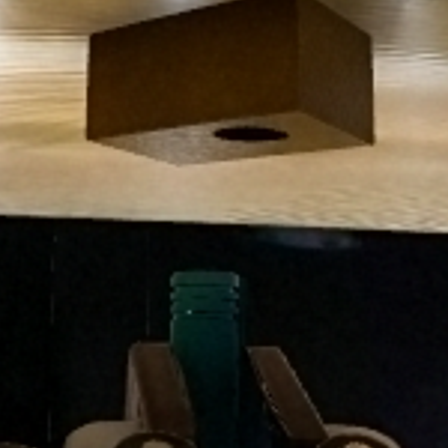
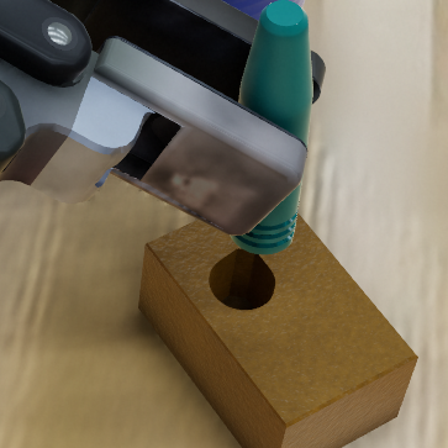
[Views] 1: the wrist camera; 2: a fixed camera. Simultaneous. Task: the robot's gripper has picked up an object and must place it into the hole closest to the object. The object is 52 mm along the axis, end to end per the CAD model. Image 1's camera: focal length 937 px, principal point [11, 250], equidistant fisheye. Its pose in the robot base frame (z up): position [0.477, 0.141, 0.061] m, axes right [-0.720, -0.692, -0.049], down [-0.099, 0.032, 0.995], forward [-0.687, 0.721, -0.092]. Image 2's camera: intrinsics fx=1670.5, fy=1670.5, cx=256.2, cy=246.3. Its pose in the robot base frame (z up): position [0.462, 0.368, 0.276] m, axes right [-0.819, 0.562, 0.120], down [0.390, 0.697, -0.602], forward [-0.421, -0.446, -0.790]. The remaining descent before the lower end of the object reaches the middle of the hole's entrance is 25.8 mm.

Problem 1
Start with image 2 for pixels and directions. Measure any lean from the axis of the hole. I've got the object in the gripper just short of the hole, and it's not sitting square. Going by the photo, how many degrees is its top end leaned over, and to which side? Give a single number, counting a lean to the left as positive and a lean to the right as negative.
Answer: 3.2°
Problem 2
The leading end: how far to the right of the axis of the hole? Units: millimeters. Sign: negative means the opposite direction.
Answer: +1.7
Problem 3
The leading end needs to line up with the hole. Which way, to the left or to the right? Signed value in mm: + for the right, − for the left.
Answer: -1.7
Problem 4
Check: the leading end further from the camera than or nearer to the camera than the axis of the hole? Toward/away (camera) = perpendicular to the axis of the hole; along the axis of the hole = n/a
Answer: nearer
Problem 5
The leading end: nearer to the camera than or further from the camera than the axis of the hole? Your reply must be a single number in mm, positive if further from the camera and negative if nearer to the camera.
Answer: -7.2
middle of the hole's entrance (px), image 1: [251, 134]
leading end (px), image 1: [208, 274]
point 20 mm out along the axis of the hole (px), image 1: [250, 243]
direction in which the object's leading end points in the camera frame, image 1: [0.05, -0.99, 0.15]
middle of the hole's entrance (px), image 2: [242, 278]
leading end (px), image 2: [262, 226]
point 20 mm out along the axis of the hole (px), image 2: [255, 213]
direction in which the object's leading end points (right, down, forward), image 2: [-0.06, 0.61, 0.79]
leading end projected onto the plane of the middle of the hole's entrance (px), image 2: [245, 310]
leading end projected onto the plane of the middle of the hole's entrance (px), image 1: [211, 134]
